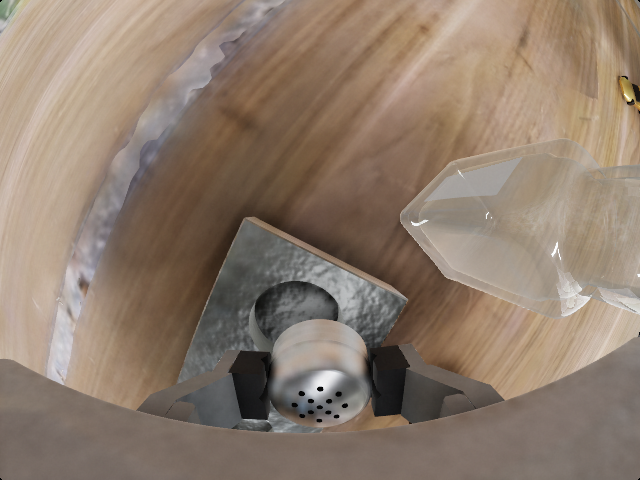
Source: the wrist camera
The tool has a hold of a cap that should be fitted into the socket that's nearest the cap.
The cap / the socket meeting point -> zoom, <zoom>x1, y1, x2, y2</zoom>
<zoom>230, 250, 440, 460</zoom>
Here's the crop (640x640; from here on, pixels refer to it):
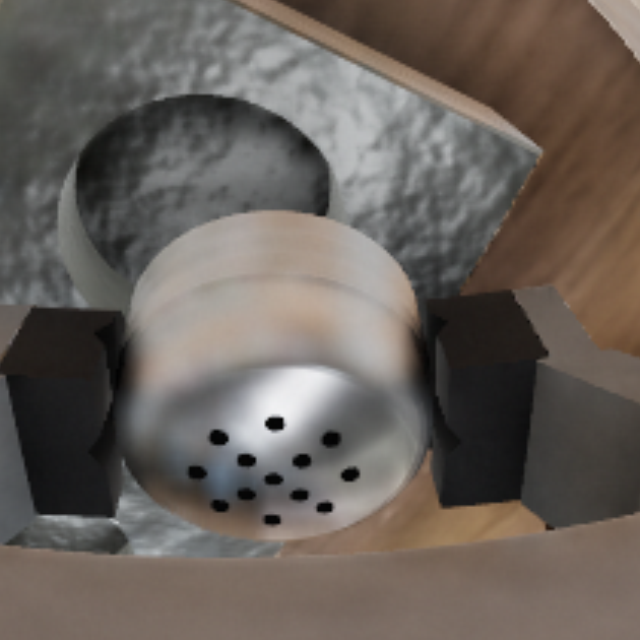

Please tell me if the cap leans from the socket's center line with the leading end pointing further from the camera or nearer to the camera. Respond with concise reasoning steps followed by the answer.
Leading end at (273, 332)
20 mm back along its center line: (273, 460)
If it were straight, that would be at (289, 438)
The difference has a component of 22.2 px further from the camera
At about 7.98 px/mm, that's 22.2 / 7.98 = 2.8 mm
Its back end leans asin(2.8 / 20) = 8° that way, so its leading end points nearer to the camera
Final answer: nearer

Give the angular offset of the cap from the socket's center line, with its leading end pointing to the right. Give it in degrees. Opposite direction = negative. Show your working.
Leading end at (273, 332)
20 mm back along its center line: (273, 460)
If it were straight, that would be at (289, 438)
The difference has a component of 17.5 px to the left
At about 10.83 px/mm, that's 17.5 / 10.83 = 1.6 mm
Its back end leans asin(1.6 / 20) = 5° that way, so its leading end points to the right
Final answer: 5

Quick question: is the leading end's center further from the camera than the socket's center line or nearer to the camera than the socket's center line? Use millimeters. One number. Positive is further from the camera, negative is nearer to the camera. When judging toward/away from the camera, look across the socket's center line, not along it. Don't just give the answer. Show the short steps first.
Leading end at (273, 332), socket at (201, 233)
Gap along the axis ≈ 6.0 mm
Pushed straight in, it lands at (270, 307)
Its miss has a component of 77.9 px further from the camera
Scale that way ≈ 7.5 px/mm
Offset = 77.9 / 7.5 = 10.4 mm
Final answer: 10.4

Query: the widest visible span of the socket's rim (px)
289

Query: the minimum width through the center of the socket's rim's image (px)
260

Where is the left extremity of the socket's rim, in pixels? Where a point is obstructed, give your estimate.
(58, 239)

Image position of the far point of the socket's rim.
(212, 355)

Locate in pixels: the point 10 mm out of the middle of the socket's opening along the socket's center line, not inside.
(201, 272)

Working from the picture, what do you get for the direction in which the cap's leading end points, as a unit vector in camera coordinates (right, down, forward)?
[0.00, -0.24, 0.97]

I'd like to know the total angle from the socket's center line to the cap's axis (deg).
9
